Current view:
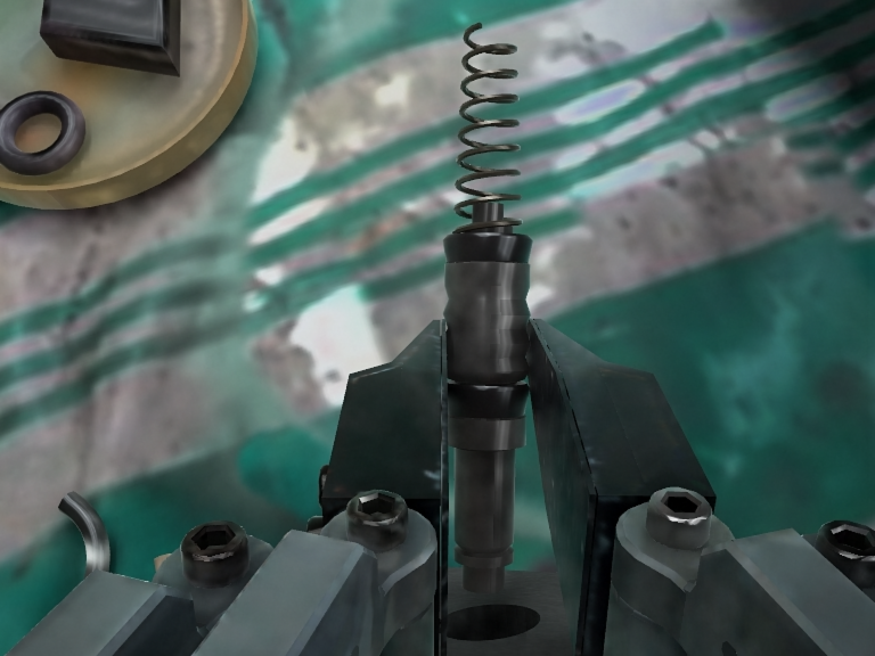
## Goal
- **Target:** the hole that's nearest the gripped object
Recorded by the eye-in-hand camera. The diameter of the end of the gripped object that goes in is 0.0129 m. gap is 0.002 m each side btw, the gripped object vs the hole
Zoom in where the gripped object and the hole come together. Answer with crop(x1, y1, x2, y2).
crop(300, 206, 750, 656)
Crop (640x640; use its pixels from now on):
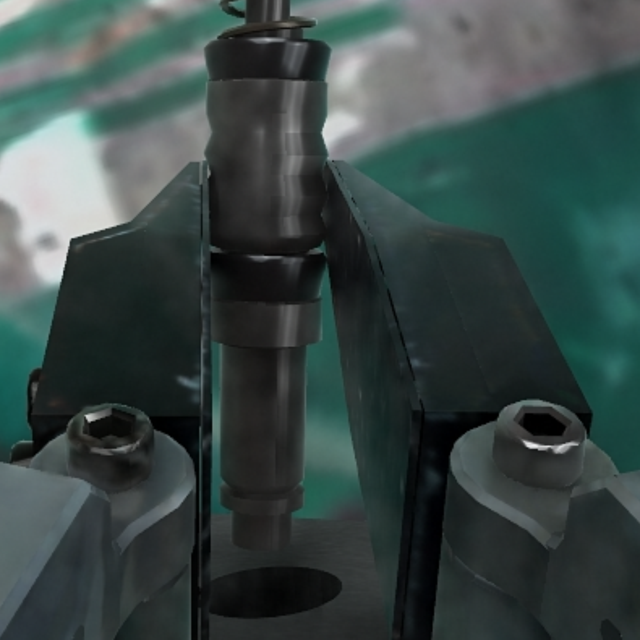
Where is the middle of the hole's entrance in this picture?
(267, 590)
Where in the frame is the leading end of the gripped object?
(261, 540)
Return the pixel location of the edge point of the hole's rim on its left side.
(192, 597)
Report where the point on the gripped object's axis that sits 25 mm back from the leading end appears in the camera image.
(263, 319)
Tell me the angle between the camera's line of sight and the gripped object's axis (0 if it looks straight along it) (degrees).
71
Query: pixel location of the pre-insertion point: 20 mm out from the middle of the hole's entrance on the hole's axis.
(249, 415)
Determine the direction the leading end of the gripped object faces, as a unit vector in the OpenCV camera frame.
[-0.01, 1.00, 0.03]
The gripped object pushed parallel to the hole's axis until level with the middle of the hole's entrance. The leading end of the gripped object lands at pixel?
(266, 596)
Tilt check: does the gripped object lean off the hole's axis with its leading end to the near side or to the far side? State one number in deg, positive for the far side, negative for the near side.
+2
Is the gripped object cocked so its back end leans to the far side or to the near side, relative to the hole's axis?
Near side
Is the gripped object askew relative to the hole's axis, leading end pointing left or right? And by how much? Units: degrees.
7° left
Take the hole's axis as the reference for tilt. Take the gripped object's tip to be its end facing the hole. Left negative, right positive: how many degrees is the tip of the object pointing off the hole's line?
-7°
